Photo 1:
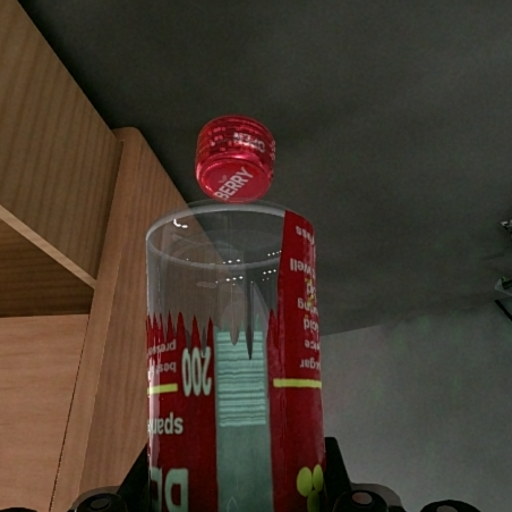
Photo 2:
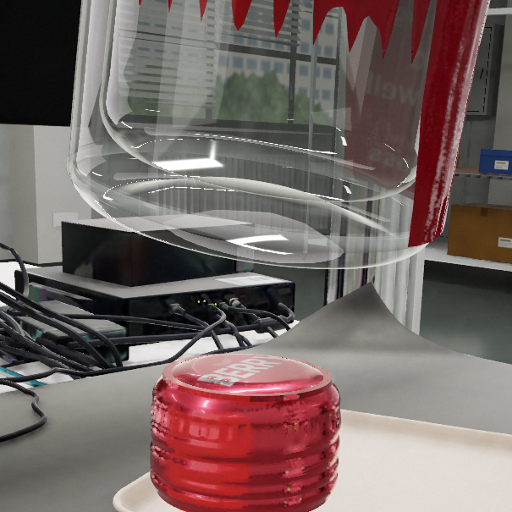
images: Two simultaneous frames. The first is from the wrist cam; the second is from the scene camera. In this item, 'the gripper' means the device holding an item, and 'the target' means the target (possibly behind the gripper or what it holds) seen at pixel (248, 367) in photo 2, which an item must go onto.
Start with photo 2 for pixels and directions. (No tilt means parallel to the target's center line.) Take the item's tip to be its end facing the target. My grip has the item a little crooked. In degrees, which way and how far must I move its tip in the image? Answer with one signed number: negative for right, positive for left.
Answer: -6.4°
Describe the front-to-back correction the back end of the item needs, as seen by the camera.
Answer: Leaning away from the camera
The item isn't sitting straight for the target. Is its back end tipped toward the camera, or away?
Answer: Toward
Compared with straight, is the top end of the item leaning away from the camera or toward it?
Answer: Toward
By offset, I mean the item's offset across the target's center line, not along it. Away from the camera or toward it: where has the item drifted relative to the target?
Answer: Away from it
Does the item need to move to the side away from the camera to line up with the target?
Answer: No
